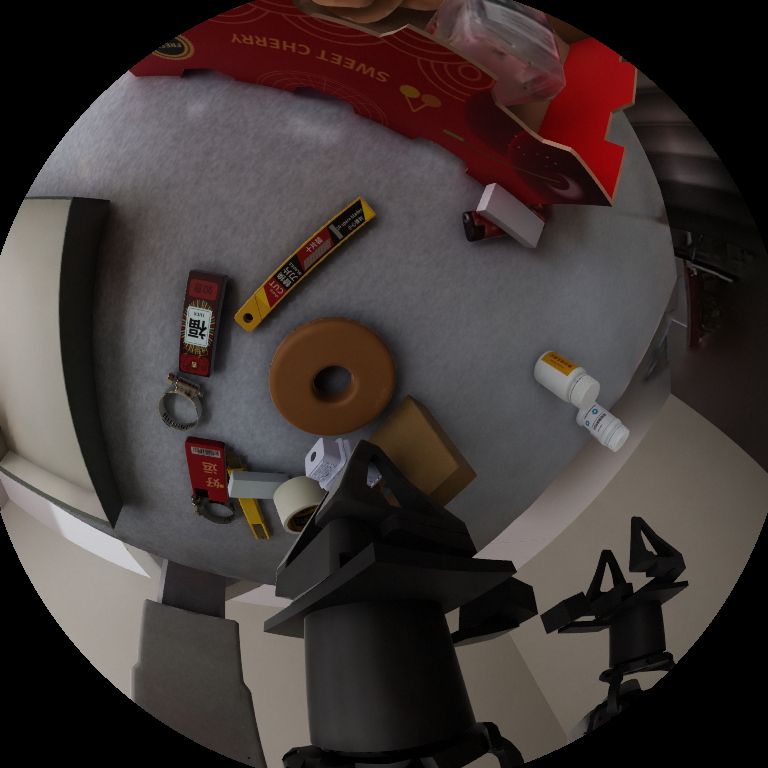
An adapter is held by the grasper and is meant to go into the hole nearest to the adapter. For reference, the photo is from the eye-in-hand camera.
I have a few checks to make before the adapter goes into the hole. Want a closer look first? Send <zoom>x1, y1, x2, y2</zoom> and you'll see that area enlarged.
<zoom>300, 430, 420, 550</zoom>
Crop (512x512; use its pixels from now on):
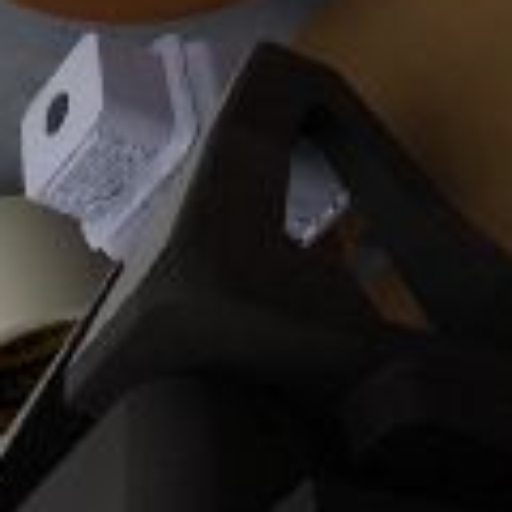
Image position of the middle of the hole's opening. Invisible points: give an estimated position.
(393, 228)
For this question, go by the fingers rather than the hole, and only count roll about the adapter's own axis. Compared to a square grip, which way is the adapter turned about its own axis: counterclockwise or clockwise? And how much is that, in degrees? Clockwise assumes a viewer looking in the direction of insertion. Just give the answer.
Clockwise, 1°
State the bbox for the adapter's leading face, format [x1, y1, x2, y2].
[330, 175, 397, 259]
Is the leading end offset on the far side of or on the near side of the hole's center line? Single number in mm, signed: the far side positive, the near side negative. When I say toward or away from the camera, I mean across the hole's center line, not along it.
+0.4
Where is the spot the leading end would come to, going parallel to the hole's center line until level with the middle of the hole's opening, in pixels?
(392, 228)
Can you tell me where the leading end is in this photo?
(363, 218)
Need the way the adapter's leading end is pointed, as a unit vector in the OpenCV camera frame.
[0.75, 0.43, 0.50]
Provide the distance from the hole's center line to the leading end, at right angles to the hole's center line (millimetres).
0.4 mm
